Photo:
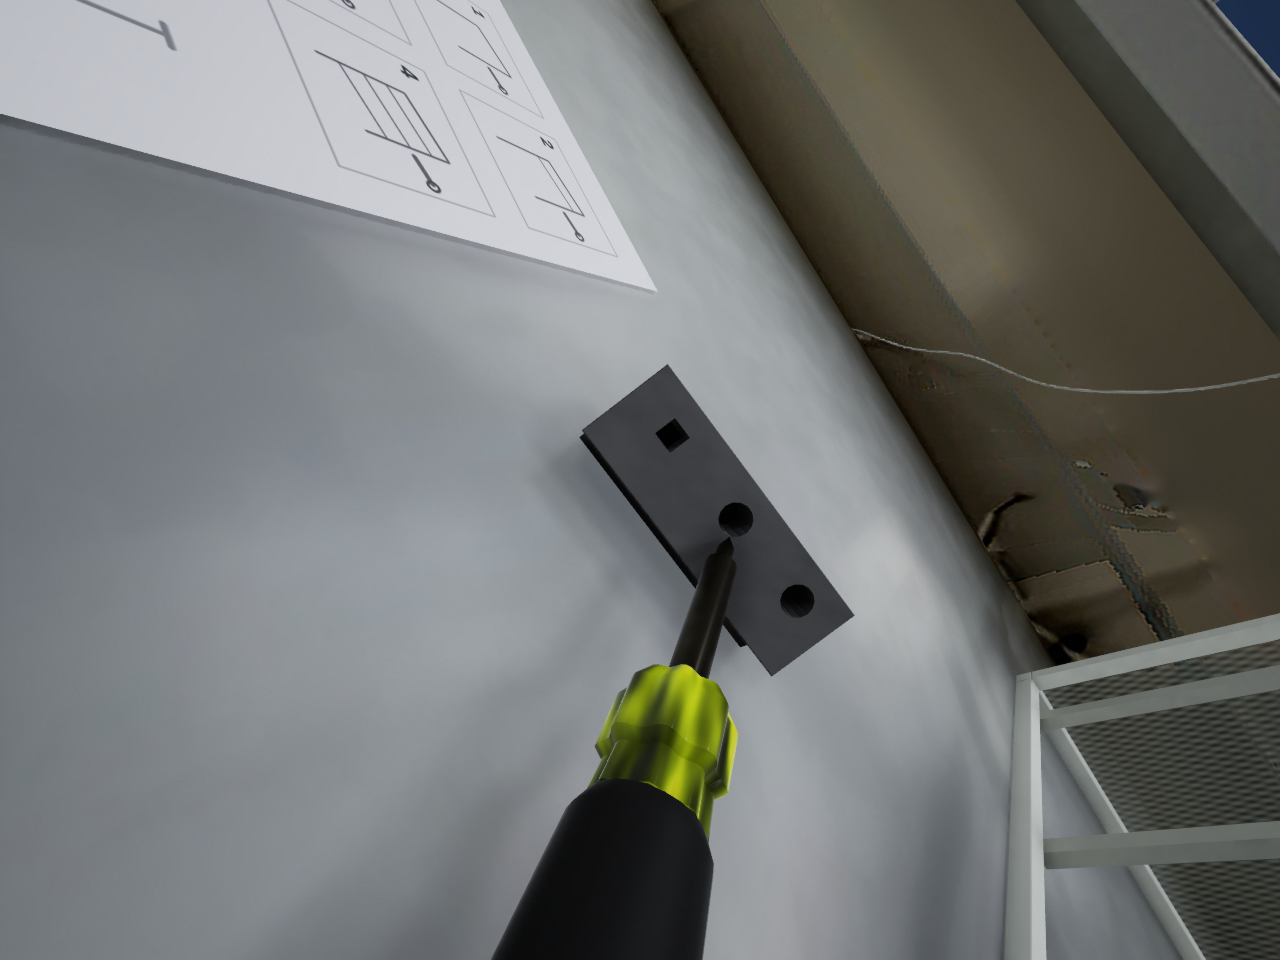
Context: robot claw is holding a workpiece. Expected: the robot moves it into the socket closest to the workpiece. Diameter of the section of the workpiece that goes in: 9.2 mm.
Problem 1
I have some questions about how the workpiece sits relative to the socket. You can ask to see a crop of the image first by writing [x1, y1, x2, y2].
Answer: [650, 440, 800, 590]
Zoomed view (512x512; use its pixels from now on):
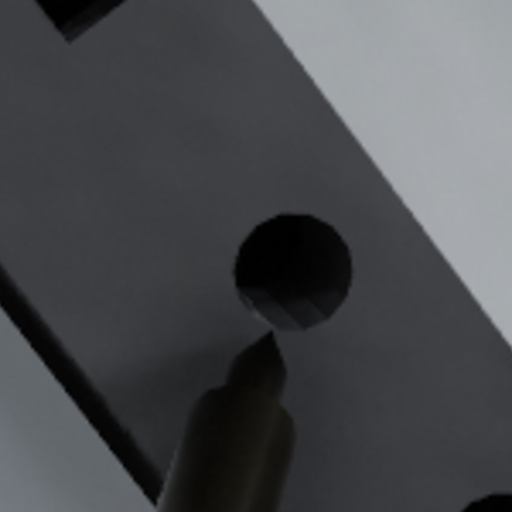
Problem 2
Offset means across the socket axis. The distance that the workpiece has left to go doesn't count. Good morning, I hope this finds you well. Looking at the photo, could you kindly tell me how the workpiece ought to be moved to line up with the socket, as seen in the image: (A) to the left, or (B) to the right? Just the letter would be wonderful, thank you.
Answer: B
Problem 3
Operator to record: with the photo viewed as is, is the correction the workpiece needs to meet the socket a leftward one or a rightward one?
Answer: Rightward
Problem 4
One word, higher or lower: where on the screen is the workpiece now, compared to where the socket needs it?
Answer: lower
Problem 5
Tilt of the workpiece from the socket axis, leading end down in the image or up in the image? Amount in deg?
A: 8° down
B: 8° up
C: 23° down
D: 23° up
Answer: D
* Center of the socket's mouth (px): (293, 272)
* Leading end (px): (271, 329)
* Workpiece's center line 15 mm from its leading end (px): (241, 430)
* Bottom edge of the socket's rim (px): (292, 331)
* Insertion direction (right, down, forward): [-0.02, -0.09, 1.00]
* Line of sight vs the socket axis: 15°
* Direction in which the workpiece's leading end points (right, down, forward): [0.30, -0.47, 0.83]
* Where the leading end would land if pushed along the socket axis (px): (270, 328)
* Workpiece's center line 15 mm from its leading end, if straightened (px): (305, 365)
